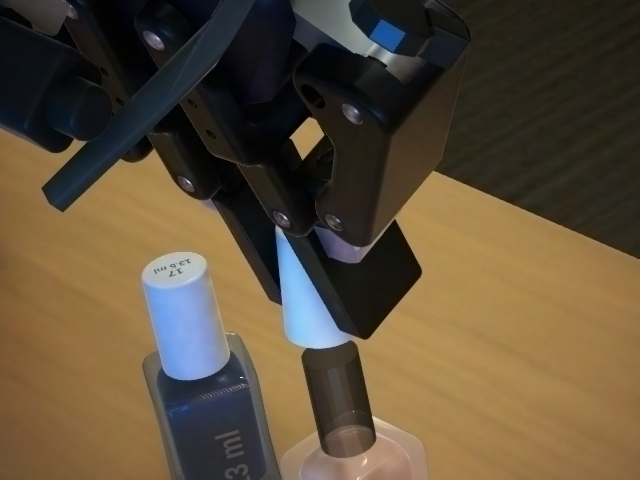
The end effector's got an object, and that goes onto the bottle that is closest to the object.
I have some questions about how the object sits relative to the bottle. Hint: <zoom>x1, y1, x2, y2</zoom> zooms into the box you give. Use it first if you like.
<zoom>260, 280, 390, 410</zoom>
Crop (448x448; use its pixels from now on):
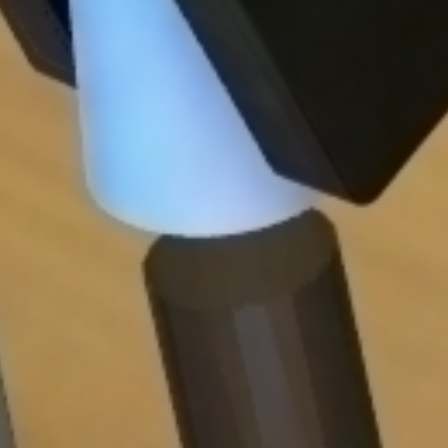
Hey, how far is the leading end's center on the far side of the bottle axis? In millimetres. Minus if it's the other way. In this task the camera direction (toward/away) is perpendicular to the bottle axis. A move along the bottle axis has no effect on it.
-0.4
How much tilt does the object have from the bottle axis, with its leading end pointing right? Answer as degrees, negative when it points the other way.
-6
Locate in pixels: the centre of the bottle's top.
(239, 252)
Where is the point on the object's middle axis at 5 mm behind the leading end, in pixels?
(210, 103)
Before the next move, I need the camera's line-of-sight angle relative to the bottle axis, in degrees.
57
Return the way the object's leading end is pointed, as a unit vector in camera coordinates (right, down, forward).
[0.09, 0.87, 0.49]
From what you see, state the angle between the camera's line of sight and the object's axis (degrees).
59
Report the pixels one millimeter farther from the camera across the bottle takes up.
8.2
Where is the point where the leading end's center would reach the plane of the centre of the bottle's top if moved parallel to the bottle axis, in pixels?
(235, 256)
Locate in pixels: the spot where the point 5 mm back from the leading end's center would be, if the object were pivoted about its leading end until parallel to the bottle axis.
(202, 105)
